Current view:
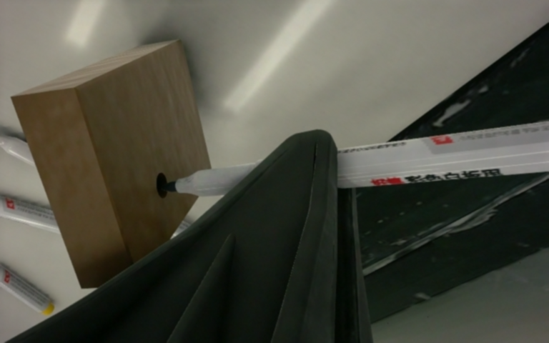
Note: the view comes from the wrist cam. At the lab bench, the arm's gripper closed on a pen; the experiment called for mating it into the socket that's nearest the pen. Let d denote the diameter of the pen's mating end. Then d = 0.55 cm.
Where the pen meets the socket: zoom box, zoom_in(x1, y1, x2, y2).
zoom_in(110, 110, 250, 250)
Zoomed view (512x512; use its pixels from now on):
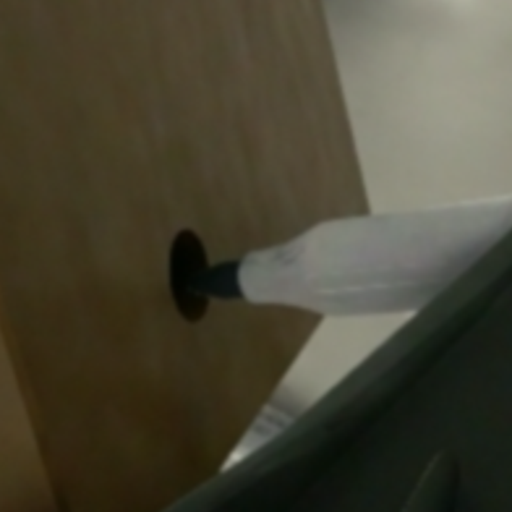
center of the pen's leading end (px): (189, 284)
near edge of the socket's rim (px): (169, 277)
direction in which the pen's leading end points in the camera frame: [-0.89, 0.10, 0.45]
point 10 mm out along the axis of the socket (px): (296, 265)
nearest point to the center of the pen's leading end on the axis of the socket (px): (202, 274)
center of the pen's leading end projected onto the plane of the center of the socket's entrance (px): (177, 285)
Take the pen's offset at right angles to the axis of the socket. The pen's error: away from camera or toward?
Toward the camera.
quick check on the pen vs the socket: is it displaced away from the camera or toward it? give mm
toward the camera, 2.7 mm
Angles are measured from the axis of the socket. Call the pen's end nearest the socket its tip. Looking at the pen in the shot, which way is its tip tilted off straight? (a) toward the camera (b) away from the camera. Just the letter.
b
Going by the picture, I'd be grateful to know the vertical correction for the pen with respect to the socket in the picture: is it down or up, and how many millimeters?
Up, 0.8 mm
